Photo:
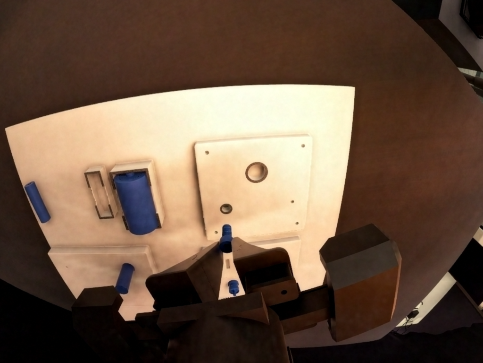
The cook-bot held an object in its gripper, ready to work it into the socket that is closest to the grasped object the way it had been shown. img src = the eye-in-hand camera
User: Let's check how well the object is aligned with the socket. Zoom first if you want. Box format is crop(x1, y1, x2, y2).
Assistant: crop(160, 180, 260, 280)
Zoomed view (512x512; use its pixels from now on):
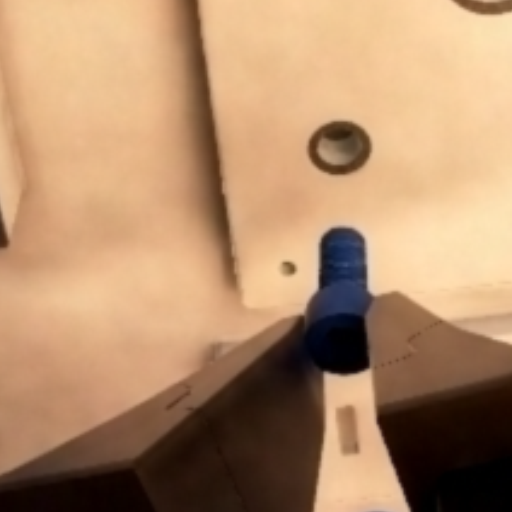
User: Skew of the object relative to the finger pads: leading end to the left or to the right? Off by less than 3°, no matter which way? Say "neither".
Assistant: neither
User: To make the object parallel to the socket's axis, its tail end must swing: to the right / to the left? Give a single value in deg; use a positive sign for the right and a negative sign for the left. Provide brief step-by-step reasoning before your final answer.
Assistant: Leading end at x=342, y=243
20 mm back along its center line: x=342, y=314
If it were straight, that would be at x=351, y=318
The difference has a component of 7.7 px to the left
At about 6.2 px/mm, that's 7.7 / 6.2 = 1.2 mm
Its tail end leans asin(1.2 / 20) = 3° that way, so its leading end points to the right
=> 3
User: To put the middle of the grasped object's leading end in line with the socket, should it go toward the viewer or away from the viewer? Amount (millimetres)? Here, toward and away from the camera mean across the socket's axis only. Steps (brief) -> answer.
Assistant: Leading end at x=342, y=243, socket at x=339, y=148
Gap along the axis ≈ 34.4 mm
Pushed straight in, it lands at x=331, y=138
Its miss has a component of 10.5 px toward the viewer
Scale that way ≈ 4.27 px/mm
Offset = 10.5 / 4.27 = 2.5 mm
=> away, 2.5 mm
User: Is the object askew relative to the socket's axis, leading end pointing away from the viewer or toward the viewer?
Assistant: away
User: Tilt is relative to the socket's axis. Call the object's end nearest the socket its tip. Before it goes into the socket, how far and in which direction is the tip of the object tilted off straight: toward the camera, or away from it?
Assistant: 3° away from the camera
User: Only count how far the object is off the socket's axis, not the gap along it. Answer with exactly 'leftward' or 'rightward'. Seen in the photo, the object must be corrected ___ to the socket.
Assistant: rightward
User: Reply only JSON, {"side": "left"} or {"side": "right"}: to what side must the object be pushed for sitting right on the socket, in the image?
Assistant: {"side": "right"}
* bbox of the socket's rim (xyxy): [317, 129, 361, 166]
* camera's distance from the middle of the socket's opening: 25.1 cm
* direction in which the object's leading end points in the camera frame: [-0.05, -0.40, 0.91]
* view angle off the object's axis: 34°
